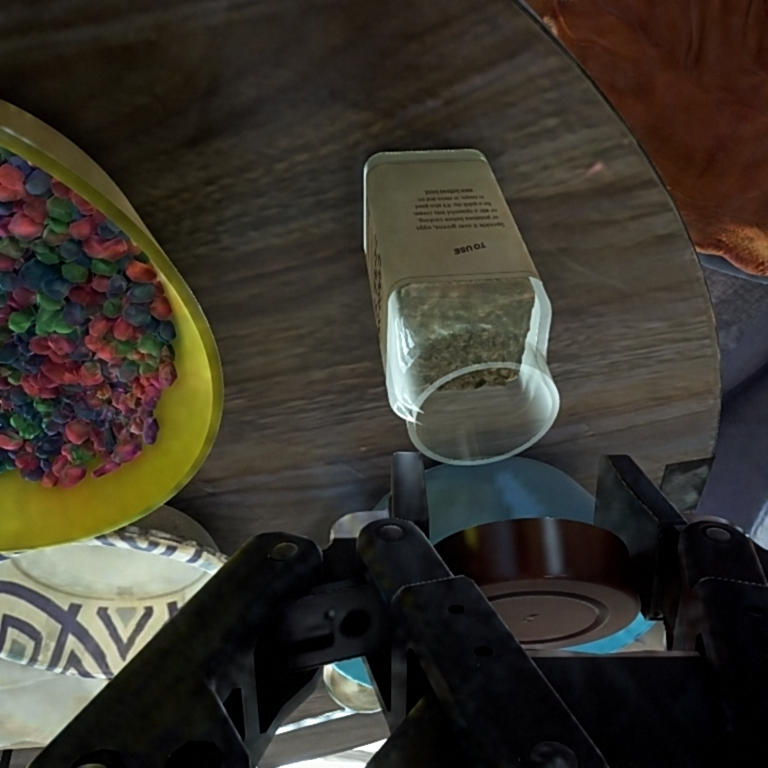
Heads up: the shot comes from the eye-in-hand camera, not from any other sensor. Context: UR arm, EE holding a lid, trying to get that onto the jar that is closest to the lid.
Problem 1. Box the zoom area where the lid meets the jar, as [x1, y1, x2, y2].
[360, 280, 740, 660]
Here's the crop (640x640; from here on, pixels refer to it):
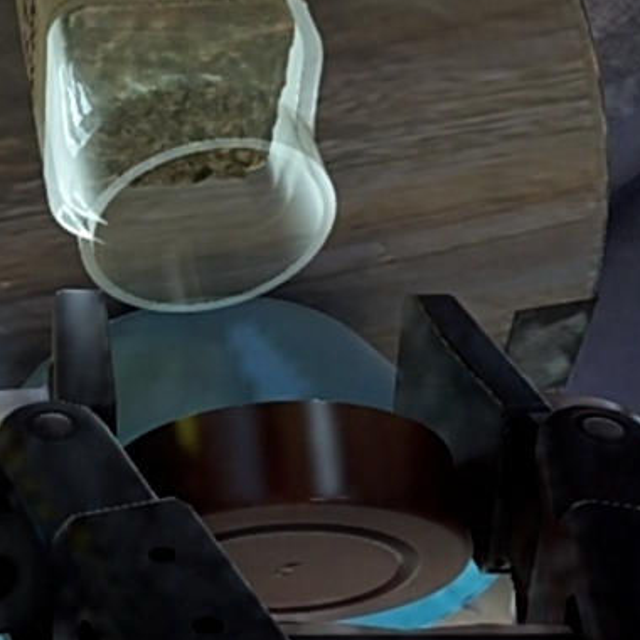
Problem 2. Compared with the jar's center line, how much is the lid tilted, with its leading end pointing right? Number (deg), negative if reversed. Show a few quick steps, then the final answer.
Leading end at (274, 477)
10 mm back along its center line: (283, 553)
If it were straight, that would be at (295, 549)
The difference has a component of 12.0 px left
At about 8.12 px/mm, that's 12.0 / 8.12 = 1.5 mm
Its tail end leans asin(1.5 / 10) = 9° that way, so its leading end points right
Final answer: 9
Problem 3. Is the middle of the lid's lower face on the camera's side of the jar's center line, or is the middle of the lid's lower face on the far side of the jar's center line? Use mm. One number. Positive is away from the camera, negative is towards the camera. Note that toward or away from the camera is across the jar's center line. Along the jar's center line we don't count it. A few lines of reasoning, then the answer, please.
Leading end at (274, 477), jar at (208, 231)
Gap along the axis ≈ 37.7 mm
Pushed straight on, it lands at (212, 257)
Its miss has a component of 25.7 px away from the camera
Scale that way ≈ 4.21 px/mm
Offset = 25.7 / 4.21 = 6.1 mm
Final answer: 6.1
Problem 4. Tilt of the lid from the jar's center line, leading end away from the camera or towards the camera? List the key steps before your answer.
Leading end at (274, 477)
10 mm back along its center line: (283, 553)
If it were straight, that would be at (295, 549)
The difference has a component of 2.6 px away from the camera
At about 3.55 px/mm, that's 2.6 / 3.55 = 0.7 mm
Its tail end leans asin(0.7 / 10) = 4° that way, so its leading end points towards the camera
Final answer: towards
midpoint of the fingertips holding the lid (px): (246, 342)
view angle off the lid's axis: 67 degrees
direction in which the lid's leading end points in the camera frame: [0.01, -0.79, 0.62]
